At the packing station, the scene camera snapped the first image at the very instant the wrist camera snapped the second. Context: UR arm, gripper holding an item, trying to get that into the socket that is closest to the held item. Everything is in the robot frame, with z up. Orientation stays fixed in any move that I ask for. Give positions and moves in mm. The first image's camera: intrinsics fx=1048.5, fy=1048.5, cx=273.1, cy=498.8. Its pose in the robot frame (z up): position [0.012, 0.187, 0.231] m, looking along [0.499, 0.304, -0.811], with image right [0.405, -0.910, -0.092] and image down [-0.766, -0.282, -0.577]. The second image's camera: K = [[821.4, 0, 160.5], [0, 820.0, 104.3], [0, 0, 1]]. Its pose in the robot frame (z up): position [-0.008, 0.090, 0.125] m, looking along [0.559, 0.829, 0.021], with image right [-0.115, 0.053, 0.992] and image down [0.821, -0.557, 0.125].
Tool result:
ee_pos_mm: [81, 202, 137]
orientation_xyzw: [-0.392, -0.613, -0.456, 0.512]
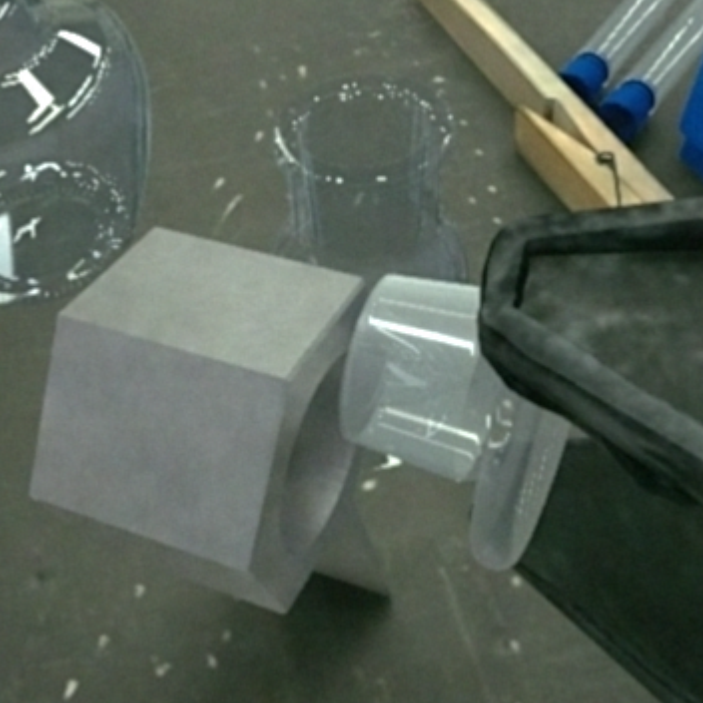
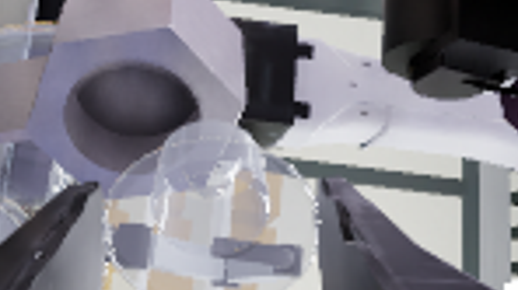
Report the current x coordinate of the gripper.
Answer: 81
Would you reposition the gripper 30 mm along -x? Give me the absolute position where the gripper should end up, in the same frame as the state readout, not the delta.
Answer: [51, 202, 137]
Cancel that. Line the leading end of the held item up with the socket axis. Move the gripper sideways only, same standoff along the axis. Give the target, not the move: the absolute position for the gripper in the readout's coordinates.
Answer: [77, 202, 121]
